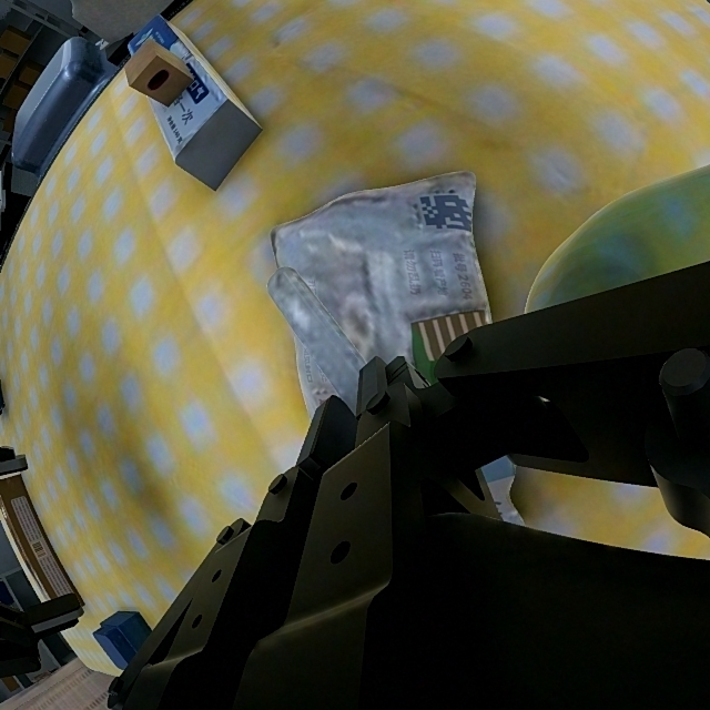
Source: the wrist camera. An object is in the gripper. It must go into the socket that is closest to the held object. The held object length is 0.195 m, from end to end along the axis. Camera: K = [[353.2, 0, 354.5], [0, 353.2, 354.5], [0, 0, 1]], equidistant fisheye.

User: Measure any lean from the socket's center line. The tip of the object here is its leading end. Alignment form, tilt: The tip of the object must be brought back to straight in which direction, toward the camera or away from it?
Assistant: The tip must be brought back 12° toward the camera.
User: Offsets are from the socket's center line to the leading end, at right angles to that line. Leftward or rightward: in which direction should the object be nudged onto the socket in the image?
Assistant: Leftward
